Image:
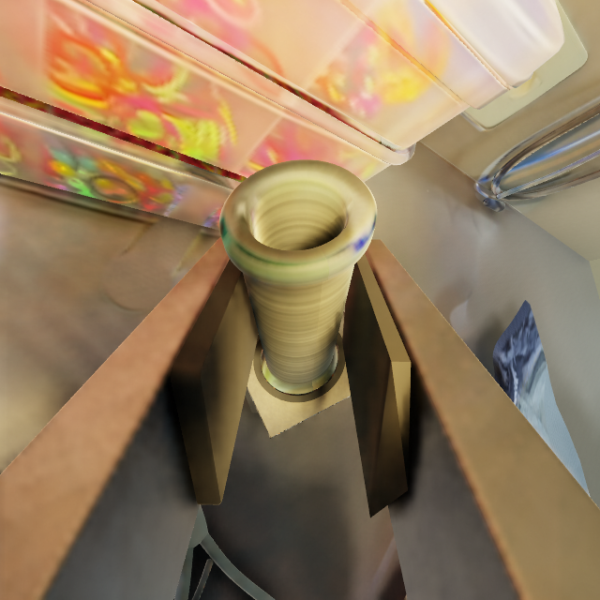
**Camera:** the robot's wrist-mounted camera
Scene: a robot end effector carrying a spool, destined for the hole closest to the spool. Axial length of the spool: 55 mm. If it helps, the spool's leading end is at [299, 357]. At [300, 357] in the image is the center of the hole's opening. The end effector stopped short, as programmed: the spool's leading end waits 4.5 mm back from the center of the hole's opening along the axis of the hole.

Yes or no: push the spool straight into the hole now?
No. Tilt the spool's back end 4.8 degrees right and 17.8 degrees down in the image, pivoting on its leading end. Then guide it straight in.
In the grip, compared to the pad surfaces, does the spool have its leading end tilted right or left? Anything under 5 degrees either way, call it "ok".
ok
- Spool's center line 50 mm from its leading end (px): [289, 245]
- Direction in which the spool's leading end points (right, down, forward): [0.03, 0.46, 0.89]
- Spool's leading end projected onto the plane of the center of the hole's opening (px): [298, 357]
